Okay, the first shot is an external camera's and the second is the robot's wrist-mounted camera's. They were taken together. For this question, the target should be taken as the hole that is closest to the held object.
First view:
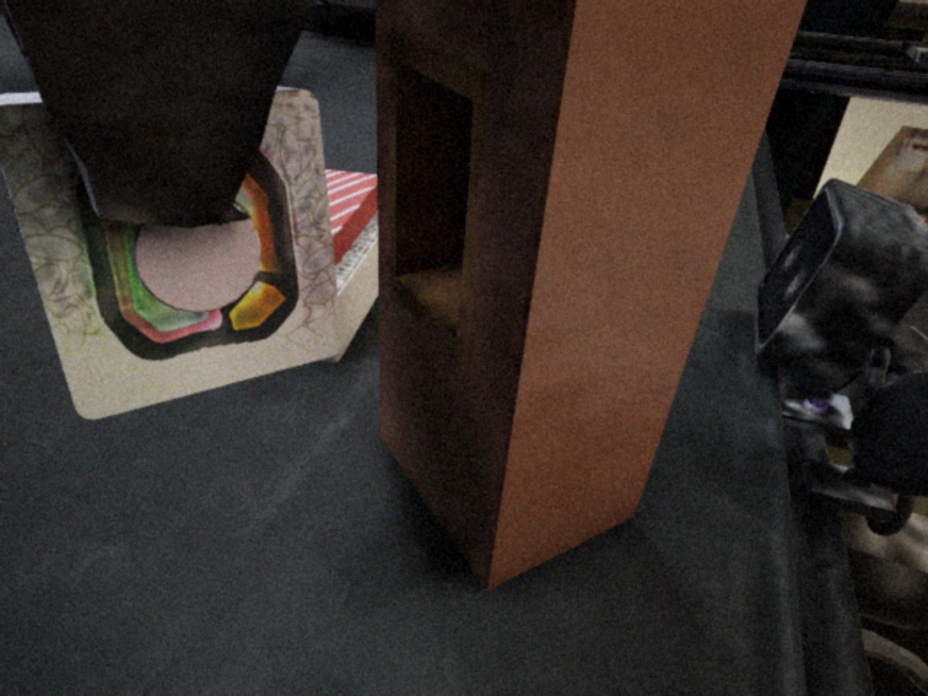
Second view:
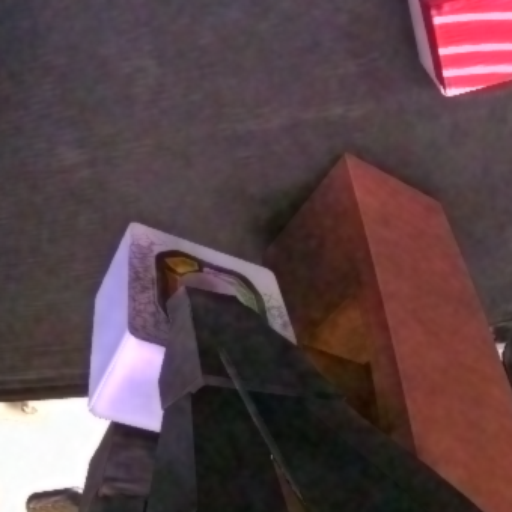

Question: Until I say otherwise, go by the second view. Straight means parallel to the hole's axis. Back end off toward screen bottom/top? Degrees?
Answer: Toward screen bottom, 3°

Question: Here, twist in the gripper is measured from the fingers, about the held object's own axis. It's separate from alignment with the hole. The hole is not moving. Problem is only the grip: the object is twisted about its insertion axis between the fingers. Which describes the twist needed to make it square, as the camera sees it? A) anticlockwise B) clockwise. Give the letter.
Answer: B

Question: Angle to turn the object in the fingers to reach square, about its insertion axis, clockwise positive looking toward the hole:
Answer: +6°

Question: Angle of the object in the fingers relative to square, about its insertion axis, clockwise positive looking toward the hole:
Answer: -6°

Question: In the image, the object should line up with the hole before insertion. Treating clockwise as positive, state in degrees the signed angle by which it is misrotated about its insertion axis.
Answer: -12°

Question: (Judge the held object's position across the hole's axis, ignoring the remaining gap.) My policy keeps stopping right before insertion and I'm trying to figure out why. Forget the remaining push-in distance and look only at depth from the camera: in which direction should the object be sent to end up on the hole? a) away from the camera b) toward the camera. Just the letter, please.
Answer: a

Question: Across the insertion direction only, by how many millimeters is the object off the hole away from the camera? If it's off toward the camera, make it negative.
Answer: -1.8 mm
